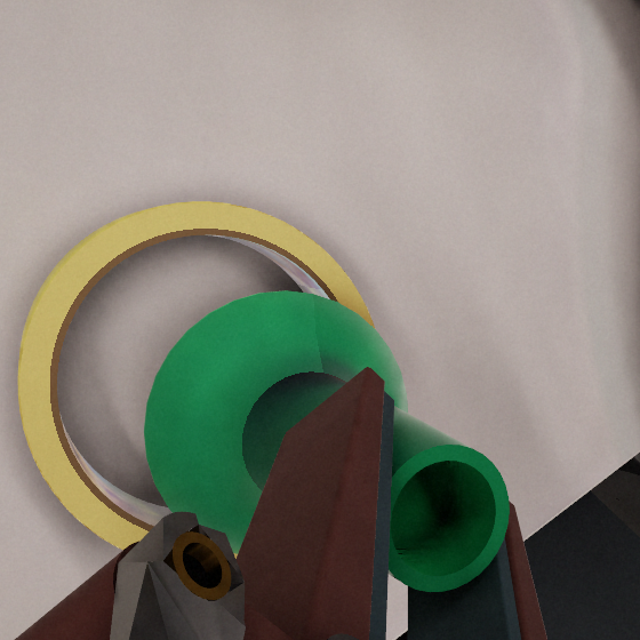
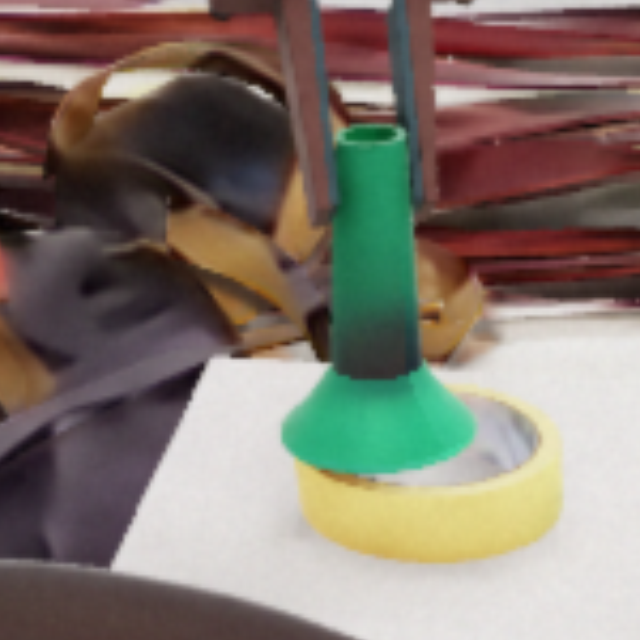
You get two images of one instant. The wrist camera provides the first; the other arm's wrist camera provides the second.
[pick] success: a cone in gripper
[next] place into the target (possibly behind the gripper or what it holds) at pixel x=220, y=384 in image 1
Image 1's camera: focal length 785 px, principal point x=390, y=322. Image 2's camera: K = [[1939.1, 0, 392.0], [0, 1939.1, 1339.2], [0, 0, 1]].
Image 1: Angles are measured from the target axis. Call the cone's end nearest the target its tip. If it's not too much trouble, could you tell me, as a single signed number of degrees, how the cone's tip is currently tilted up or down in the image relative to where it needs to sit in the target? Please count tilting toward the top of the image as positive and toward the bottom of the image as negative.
+2.9°
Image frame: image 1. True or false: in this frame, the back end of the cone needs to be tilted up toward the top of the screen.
True
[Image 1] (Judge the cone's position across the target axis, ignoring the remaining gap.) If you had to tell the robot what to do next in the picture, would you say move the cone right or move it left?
I'd say move it left.
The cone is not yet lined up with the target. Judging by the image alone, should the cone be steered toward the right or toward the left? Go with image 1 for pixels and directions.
Toward the left
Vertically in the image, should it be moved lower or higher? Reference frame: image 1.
Higher
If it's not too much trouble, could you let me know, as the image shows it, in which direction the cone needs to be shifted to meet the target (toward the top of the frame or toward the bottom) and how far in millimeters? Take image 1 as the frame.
Toward the top of the frame, 10.2 mm
